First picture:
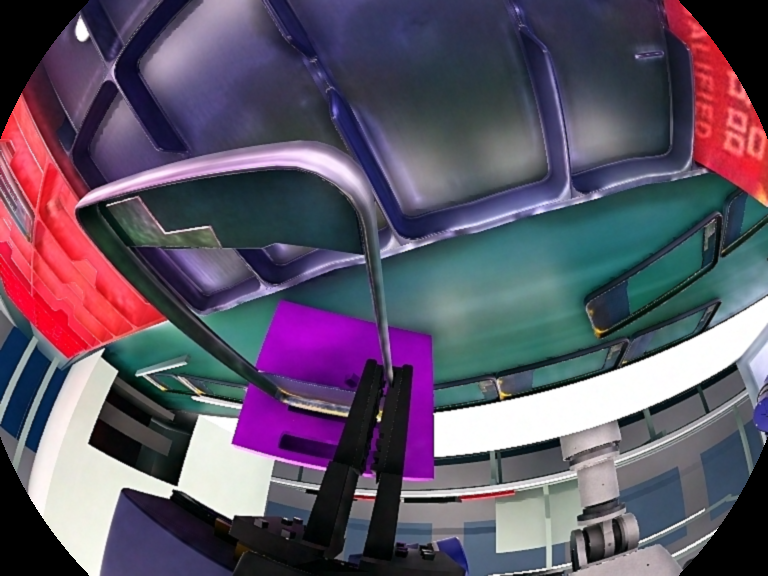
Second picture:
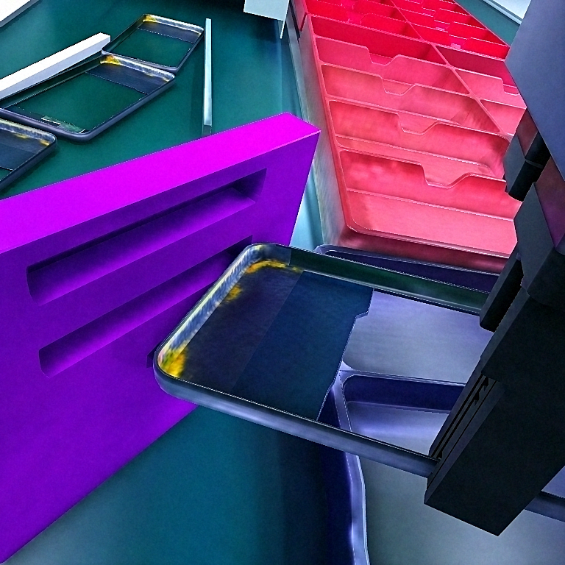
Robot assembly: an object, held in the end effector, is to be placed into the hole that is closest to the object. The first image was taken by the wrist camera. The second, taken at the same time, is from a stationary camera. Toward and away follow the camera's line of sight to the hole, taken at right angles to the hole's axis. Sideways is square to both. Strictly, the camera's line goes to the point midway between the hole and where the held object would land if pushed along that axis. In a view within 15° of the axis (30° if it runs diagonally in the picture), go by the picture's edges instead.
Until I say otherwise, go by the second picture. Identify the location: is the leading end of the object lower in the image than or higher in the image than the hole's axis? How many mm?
higher, 7.3 mm
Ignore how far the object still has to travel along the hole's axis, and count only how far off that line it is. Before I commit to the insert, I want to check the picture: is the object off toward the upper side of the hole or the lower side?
It's off toward the upper side in the picture.
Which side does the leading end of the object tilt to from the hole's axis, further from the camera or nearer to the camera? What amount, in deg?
nearer, 4°
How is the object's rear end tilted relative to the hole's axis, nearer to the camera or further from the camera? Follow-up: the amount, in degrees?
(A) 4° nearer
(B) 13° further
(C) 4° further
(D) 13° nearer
C
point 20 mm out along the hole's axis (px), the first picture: (352, 405)
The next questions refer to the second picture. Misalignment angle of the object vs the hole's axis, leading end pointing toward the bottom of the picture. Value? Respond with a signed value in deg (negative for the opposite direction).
21
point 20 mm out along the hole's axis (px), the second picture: (210, 333)
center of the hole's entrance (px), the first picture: (347, 414)
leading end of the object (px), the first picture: (337, 409)
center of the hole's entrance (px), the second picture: (164, 296)
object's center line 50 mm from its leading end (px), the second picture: (364, 341)
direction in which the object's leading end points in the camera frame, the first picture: [0.06, 0.58, 0.81]
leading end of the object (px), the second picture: (206, 299)
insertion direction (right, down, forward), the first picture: [-0.28, 0.66, 0.69]
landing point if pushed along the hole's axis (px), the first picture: (335, 414)
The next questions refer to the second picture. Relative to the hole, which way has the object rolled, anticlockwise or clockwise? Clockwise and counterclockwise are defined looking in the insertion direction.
clockwise
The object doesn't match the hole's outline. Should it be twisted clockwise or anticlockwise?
anticlockwise
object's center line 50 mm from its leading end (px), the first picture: (315, 389)
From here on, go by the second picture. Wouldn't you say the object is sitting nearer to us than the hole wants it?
No
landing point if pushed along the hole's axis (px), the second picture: (184, 282)
